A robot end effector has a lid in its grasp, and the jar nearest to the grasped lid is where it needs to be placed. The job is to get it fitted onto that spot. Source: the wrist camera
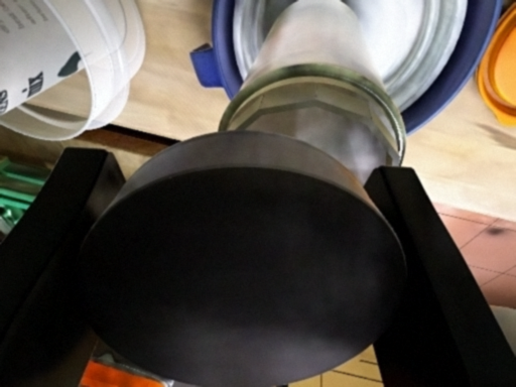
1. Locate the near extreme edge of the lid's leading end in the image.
[248, 129]
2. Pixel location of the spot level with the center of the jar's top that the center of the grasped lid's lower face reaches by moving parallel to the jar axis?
[263, 180]
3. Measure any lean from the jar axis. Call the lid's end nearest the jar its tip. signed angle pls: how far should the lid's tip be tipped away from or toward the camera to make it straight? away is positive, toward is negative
-15°
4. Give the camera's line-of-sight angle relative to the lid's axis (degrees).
44°
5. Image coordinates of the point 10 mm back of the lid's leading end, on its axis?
[244, 299]
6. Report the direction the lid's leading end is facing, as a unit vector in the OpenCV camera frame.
[-0.04, -0.51, 0.86]
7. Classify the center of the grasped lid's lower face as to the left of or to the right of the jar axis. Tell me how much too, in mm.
Left, 10 mm
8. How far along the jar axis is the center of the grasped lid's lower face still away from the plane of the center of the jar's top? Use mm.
22 mm
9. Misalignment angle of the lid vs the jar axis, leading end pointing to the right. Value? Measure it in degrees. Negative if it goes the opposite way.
-11
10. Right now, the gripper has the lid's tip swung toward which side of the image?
Left
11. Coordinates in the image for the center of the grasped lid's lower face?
[245, 255]
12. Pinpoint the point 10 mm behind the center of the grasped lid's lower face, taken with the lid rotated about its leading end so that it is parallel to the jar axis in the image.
[233, 306]
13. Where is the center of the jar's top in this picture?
[302, 184]
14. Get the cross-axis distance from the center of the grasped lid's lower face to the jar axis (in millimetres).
10 mm
